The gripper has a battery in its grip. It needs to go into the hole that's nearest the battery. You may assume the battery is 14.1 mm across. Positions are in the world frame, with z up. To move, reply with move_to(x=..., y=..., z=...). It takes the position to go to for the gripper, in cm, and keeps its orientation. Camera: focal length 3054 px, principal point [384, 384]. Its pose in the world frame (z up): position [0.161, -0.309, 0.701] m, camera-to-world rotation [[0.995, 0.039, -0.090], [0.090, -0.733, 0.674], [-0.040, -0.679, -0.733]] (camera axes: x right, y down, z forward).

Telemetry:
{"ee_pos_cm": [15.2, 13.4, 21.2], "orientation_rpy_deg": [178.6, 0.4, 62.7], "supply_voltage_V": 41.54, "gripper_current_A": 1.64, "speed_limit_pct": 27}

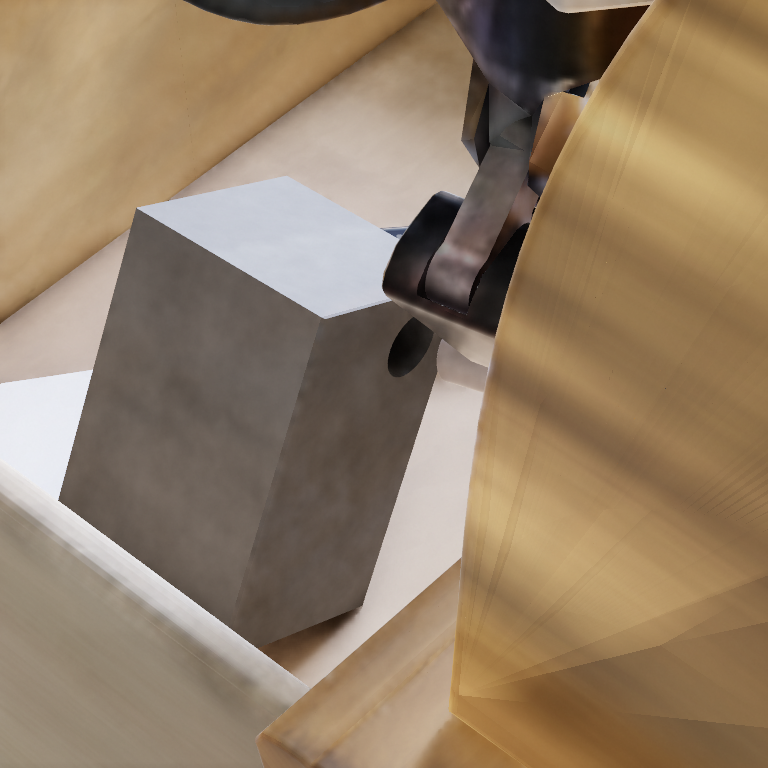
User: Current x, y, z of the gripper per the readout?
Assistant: [15.2, 13.4, 21.2]
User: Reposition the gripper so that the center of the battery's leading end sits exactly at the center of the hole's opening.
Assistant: move_to(x=14.3, y=14.1, z=20.6)
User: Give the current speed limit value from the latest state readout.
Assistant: 27%
